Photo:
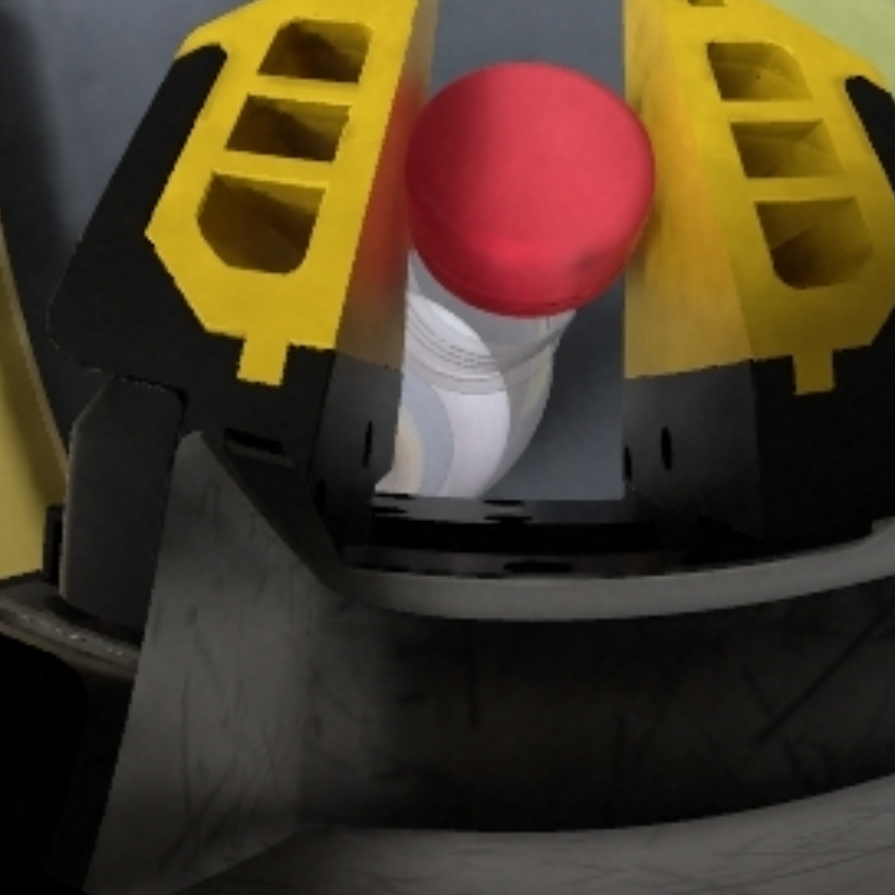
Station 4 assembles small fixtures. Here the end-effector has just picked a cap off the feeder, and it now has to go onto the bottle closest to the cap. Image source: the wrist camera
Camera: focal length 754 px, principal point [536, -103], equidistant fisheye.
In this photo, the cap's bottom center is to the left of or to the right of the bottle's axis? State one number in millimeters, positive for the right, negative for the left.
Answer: +0.1

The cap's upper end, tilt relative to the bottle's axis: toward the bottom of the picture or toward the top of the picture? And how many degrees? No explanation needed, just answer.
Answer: 1° up

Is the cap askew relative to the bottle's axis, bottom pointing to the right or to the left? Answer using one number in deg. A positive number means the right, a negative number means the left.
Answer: +15

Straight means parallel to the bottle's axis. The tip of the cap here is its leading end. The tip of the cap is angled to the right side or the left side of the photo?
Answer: It is angled to the right side.

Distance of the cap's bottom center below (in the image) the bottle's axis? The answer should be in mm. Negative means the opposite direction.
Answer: -2.5

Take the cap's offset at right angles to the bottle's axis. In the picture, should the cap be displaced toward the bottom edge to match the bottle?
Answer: Yes
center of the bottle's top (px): [494, 268]
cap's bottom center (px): [523, 216]
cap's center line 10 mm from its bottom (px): [528, 178]
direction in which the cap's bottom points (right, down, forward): [-0.08, 0.80, 0.59]
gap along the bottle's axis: 13.0 mm
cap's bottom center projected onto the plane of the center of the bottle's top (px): [495, 253]
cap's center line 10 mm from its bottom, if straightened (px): [548, 182]
